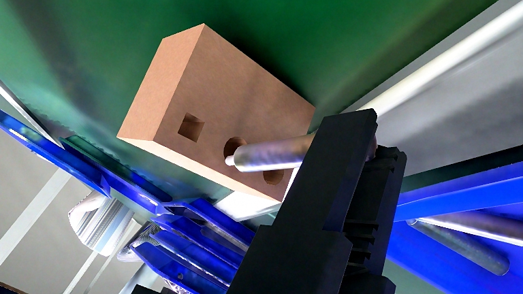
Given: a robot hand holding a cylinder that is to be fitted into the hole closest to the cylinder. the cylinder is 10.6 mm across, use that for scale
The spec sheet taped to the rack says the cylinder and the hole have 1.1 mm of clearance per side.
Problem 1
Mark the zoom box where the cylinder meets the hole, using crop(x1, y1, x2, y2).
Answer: crop(150, 70, 290, 210)
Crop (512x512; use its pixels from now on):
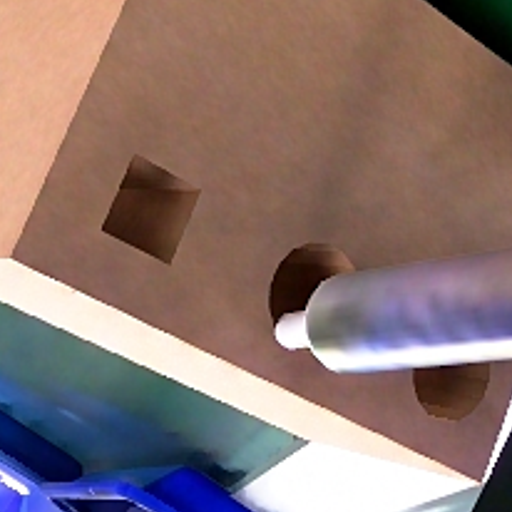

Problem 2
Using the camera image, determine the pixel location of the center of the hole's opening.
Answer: (315, 297)

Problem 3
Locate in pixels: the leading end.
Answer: (283, 332)

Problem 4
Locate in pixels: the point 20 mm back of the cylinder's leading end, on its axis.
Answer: (407, 316)

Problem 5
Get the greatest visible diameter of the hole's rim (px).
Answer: 110 px

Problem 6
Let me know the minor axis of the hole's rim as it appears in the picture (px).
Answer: 89 px

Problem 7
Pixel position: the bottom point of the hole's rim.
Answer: (307, 352)

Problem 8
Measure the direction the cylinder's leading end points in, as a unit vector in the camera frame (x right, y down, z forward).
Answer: [-0.69, 0.11, 0.71]

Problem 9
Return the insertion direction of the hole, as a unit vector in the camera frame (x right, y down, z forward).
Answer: [-0.63, -0.06, 0.78]

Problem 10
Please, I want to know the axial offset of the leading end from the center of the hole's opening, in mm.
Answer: 2.2 mm

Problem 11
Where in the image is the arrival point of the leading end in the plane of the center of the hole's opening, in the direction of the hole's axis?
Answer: (273, 330)

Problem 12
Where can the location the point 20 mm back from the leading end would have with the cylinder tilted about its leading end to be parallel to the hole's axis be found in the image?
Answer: (393, 349)

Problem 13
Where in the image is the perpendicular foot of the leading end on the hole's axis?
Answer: (326, 298)

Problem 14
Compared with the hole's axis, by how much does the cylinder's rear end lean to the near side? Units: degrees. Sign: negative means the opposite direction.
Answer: -4

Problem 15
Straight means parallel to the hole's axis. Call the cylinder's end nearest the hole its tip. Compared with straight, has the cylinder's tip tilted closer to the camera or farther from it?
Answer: Closer to the camera.

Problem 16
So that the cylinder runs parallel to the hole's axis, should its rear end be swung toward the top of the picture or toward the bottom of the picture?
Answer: down

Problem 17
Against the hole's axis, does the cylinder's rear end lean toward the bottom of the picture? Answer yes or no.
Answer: no

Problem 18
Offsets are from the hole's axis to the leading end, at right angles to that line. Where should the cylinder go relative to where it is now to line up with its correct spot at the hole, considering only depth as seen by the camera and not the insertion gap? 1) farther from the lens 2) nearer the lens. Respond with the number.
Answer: 1

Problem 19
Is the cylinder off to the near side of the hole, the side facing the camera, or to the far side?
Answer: near

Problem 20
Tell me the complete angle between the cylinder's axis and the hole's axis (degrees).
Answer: 11°
